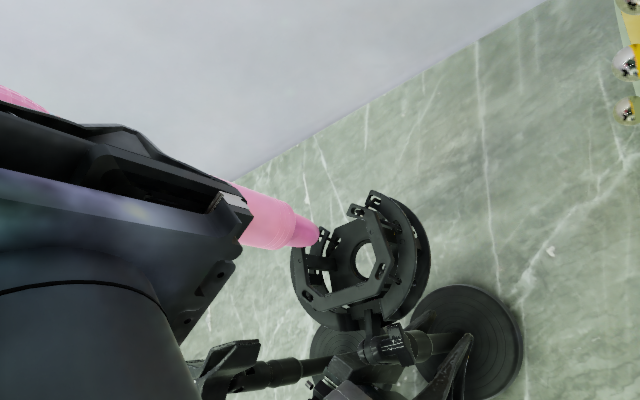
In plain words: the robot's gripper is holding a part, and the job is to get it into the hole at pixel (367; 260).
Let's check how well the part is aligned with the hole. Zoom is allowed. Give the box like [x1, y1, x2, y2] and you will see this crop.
[230, 110, 430, 310]
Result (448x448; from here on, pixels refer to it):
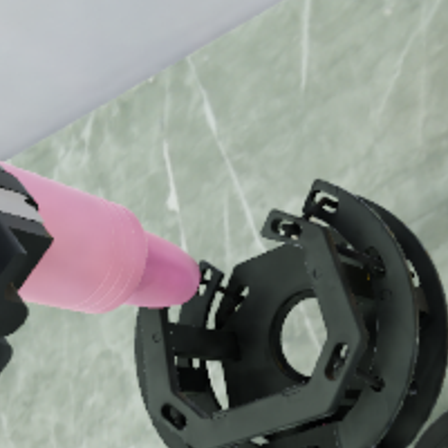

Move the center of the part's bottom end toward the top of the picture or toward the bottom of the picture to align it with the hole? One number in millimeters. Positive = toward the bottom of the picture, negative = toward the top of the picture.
8.5

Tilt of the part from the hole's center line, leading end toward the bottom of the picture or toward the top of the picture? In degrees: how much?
1° down

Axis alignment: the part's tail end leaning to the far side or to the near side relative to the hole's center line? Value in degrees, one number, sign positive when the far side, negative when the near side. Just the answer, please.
0

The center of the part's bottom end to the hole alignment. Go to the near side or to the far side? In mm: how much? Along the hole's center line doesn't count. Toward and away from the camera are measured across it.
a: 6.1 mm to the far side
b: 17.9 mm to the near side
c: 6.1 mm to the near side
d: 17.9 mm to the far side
b

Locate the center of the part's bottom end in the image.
(180, 279)

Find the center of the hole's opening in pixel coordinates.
(307, 336)

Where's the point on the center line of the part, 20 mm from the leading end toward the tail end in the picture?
(140, 268)

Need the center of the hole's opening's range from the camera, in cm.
32.6 cm

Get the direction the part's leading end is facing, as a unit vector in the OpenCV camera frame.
[0.59, 0.23, 0.77]

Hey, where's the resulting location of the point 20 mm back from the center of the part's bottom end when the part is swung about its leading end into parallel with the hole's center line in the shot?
(140, 269)

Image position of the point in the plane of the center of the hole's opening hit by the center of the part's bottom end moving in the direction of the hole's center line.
(270, 302)

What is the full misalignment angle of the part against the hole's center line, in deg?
1

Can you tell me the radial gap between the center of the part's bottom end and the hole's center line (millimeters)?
19.9
